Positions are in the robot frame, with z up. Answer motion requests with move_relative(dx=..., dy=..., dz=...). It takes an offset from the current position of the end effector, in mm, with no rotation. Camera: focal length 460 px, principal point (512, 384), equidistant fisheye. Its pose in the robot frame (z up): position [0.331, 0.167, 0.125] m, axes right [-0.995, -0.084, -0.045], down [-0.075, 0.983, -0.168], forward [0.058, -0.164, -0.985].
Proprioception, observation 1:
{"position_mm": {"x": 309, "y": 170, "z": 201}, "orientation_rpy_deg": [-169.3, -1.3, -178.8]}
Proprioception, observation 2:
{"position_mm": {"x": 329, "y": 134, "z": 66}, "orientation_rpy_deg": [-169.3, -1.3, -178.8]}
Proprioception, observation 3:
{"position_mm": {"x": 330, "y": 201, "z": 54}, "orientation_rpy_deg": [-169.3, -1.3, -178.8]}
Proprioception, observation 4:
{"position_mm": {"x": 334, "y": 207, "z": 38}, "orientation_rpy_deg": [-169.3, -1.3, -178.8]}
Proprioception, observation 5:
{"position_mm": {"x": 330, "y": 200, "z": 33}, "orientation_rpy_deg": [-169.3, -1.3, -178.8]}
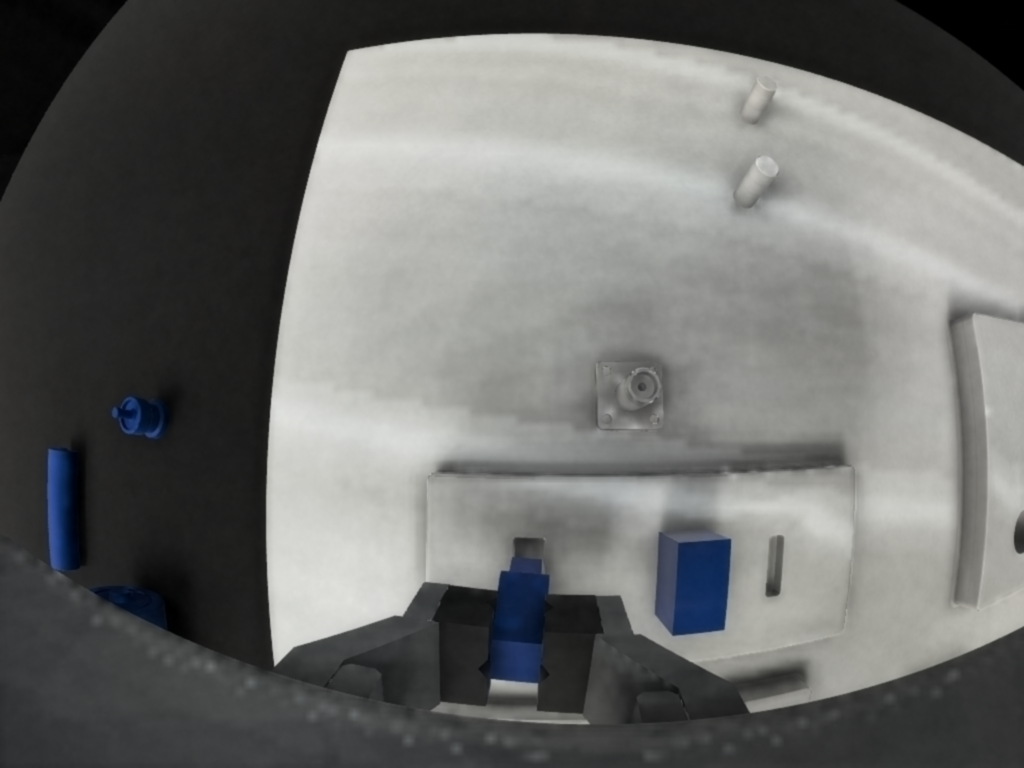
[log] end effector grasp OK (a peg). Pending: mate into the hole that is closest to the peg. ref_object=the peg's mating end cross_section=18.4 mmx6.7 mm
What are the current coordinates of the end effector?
{"x": 330, "y": 200, "z": 33}

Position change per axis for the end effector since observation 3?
{"x": 0, "y": -1, "z": -21}
